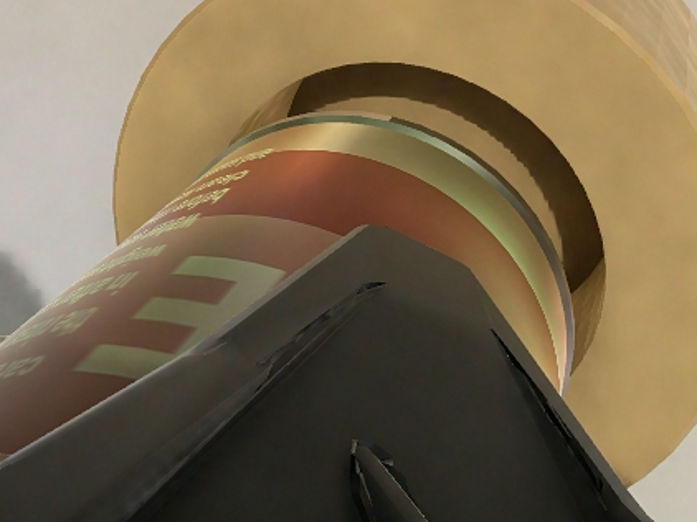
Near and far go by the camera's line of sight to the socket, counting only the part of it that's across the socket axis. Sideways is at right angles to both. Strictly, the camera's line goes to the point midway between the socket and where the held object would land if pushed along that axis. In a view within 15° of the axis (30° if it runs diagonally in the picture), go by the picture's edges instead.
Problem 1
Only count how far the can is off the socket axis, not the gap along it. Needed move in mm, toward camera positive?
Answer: 3 mm

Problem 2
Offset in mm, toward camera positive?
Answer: -3 mm

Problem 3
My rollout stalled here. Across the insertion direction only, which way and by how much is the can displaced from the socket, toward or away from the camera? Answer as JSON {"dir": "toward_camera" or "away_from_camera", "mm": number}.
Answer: {"dir": "away_from_camera", "mm": 3}

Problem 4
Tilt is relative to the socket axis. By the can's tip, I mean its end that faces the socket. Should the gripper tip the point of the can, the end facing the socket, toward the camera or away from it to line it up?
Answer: Toward the camera

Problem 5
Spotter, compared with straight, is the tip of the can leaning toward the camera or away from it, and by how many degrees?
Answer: Away from the camera, 4°
